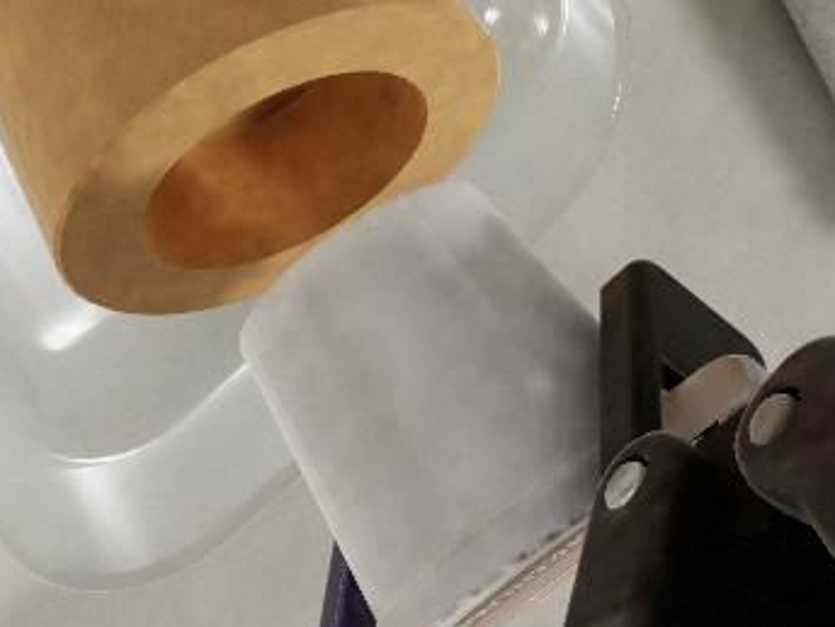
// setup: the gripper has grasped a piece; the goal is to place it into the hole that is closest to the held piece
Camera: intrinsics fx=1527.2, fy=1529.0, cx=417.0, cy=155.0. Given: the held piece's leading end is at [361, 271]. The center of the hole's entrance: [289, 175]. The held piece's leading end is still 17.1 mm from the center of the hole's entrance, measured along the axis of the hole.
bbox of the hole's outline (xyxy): [142, 71, 427, 269]
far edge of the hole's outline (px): [322, 233]
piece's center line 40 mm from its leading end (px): [545, 538]
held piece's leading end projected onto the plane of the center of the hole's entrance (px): [303, 167]

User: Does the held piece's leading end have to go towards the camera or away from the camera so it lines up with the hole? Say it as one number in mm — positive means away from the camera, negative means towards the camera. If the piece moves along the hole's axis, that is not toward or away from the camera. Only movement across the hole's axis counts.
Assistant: 0.2

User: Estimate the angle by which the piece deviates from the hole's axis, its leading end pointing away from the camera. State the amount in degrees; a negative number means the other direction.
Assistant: -5

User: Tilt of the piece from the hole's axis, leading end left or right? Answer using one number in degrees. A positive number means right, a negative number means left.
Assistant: -5

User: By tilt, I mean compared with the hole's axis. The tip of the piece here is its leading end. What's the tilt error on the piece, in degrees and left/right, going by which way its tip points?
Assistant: 5° left
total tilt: 7 degrees
